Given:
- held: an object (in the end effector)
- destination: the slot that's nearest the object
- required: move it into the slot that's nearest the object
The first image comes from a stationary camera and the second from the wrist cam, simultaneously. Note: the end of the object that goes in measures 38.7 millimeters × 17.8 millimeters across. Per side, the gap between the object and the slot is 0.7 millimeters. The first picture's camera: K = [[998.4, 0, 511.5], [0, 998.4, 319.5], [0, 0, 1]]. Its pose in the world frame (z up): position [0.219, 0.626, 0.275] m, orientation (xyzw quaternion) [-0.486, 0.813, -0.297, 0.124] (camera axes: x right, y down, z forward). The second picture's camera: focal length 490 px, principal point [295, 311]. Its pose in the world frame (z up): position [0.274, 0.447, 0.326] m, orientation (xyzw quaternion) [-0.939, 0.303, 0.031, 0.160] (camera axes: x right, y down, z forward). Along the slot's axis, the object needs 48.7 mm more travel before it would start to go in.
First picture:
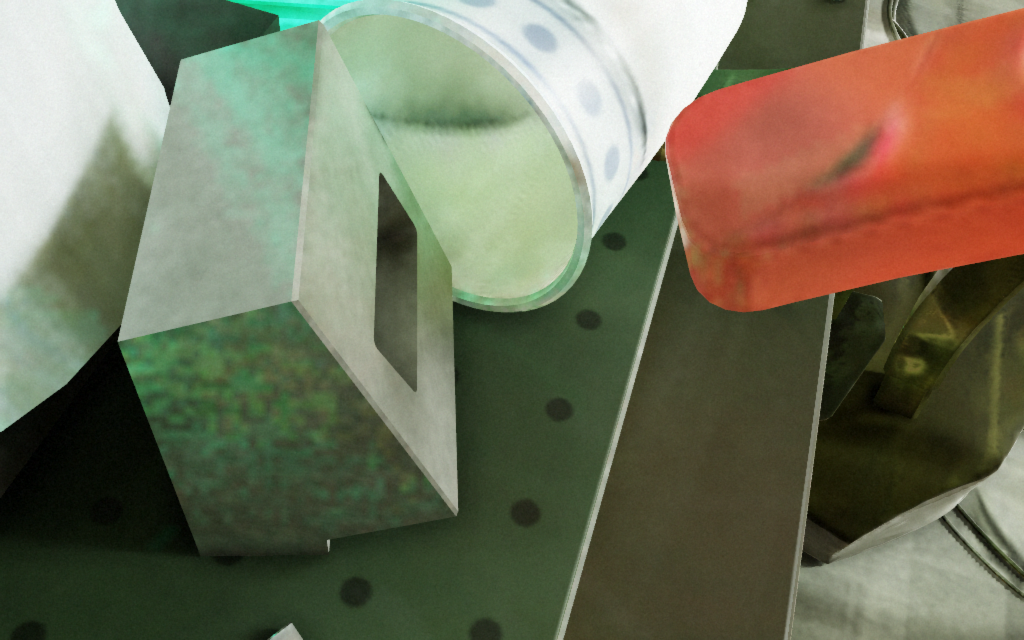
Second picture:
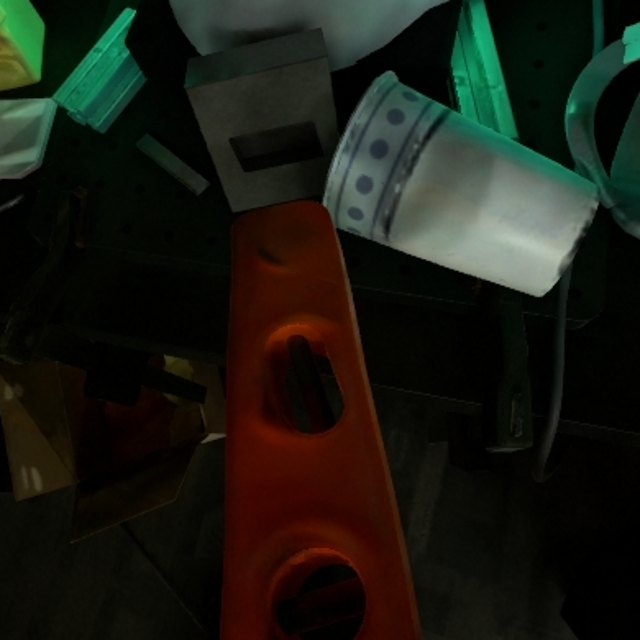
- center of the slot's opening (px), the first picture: [397, 280]
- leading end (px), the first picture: [675, 213]
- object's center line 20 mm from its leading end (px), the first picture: [798, 184]
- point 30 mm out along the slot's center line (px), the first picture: [565, 241]
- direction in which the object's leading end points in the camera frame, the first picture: [-0.96, 0.22, 0.18]
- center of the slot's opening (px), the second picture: [277, 147]
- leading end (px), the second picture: [284, 219]
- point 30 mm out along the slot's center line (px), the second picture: [280, 189]
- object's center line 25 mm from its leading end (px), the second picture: [289, 266]
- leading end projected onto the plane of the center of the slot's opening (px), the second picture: [278, 147]
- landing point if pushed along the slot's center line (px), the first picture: [398, 278]

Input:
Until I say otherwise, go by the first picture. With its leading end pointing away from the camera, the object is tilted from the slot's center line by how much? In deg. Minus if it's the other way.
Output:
0

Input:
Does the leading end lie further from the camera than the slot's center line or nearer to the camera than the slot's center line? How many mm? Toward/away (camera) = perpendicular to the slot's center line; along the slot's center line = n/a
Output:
0.6 mm further

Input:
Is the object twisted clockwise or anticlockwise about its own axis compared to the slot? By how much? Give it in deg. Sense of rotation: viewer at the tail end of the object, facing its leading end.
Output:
0°

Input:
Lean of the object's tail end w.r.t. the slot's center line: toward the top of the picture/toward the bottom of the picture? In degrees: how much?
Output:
0°

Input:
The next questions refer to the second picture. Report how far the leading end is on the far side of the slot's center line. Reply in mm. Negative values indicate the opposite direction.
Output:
+0.1

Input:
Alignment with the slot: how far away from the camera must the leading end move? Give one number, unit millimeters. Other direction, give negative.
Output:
-0.1
